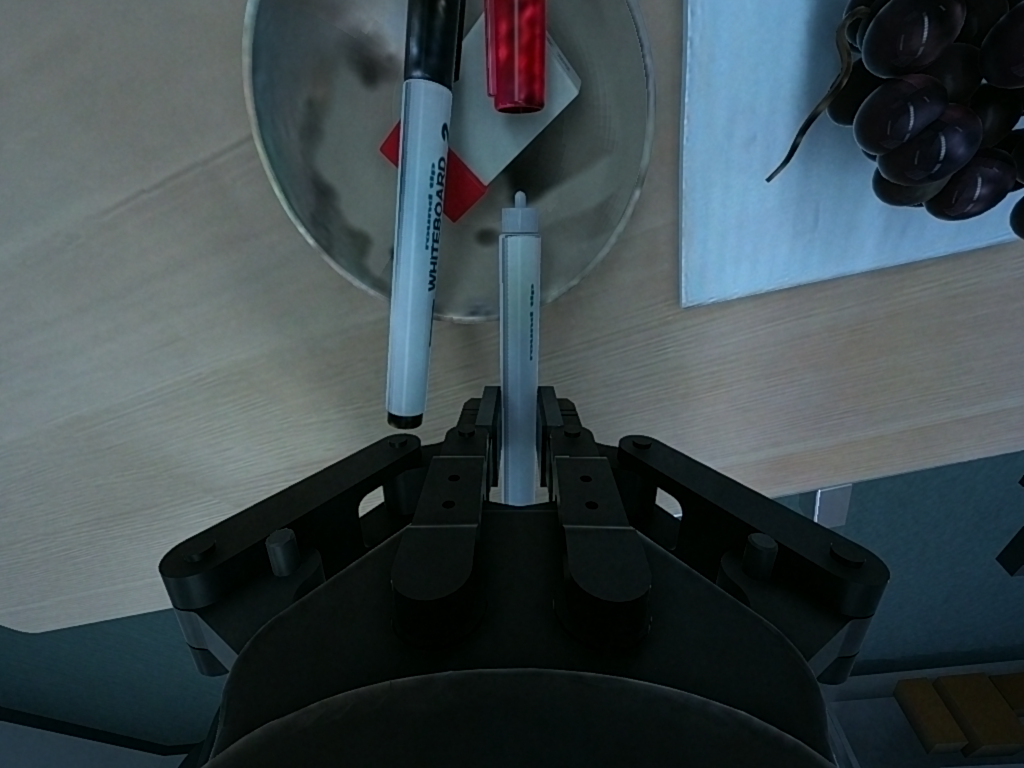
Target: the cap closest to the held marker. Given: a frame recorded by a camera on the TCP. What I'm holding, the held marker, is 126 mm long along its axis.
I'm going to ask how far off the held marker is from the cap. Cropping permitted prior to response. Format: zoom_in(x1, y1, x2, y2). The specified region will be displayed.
zoom_in(410, 90, 740, 420)
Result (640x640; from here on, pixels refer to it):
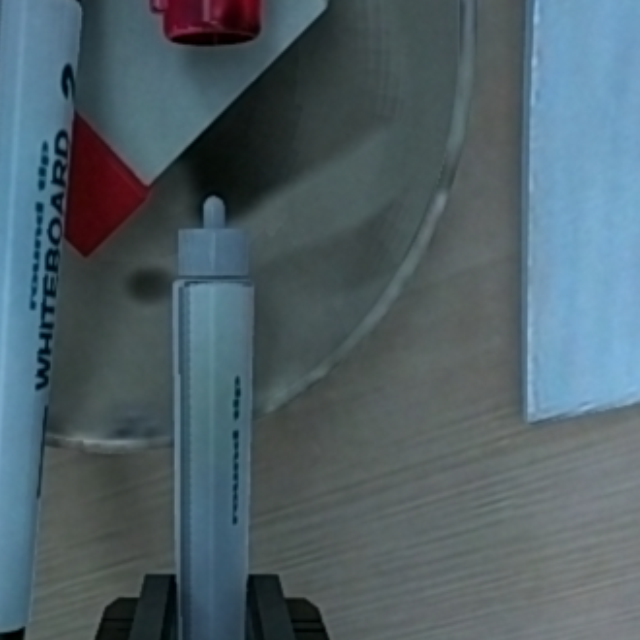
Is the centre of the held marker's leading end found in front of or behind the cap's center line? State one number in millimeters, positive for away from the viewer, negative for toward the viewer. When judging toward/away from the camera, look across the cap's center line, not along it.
-2
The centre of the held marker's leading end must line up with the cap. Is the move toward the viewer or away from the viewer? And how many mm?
2 mm away
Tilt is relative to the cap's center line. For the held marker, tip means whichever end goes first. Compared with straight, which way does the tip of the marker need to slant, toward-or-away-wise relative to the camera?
Toward the camera
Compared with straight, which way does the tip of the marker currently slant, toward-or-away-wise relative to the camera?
Away from the camera
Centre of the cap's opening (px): (212, 39)
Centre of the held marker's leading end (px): (213, 196)
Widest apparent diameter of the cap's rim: 83 px
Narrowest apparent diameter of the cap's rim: 13 px
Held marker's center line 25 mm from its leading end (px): (212, 355)
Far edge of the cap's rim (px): (212, 45)
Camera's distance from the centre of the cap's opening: 14.7 cm
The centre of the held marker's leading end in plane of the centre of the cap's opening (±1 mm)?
No
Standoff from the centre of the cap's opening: 22 mm
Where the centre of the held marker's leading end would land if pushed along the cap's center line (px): (212, 36)
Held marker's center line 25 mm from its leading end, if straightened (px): (214, 353)
